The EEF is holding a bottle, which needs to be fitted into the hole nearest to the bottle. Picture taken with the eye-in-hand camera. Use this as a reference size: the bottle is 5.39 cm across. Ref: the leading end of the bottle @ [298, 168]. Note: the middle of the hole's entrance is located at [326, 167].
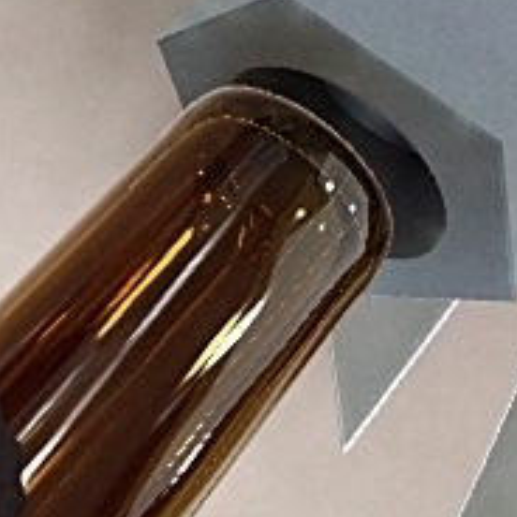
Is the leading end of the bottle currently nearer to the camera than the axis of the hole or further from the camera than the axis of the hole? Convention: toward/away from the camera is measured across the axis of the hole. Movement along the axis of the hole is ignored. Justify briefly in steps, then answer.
Leading end at [298, 168], hole at [326, 167]
Gap along the axis ≈ 2.4 mm
Pushed straight in, it lands at [303, 161]
Its miss has a component of 9.3 px further from the camera
Scale that way ≈ 2.31 px/mm
Offset = 9.3 / 2.31 = 4.0 mm
=> Further
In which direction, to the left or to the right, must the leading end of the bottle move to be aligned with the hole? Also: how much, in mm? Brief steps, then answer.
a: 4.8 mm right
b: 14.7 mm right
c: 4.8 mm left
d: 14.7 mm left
Leading end at [298, 168], hole at [326, 167]
Gap along the axis ≈ 2.4 mm
Pushed straight in, it lands at [303, 161]
Its miss has a component of 22.1 px to the left
Scale that way ≈ 4.63 px/mm
Offset = 22.1 / 4.63 = 4.8 mm
=> a
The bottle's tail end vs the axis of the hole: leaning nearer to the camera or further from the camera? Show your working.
If it were straight, the bottle would be seen about 61° from end-on
It's seen about 62° from end-on
Its tail end leans 62 - 61 = 1° further from the camera, so its leading end points nearer to the camera
=> Further
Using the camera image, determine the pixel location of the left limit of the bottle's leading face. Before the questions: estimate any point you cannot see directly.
[213, 97]
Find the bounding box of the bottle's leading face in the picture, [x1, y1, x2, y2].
[210, 81, 394, 248]
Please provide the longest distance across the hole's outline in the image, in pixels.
264
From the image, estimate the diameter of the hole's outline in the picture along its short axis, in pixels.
133
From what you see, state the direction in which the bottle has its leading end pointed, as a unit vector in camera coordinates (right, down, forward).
[0.62, -0.64, 0.46]
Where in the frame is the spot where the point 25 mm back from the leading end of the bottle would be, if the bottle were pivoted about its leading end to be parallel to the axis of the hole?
[231, 251]
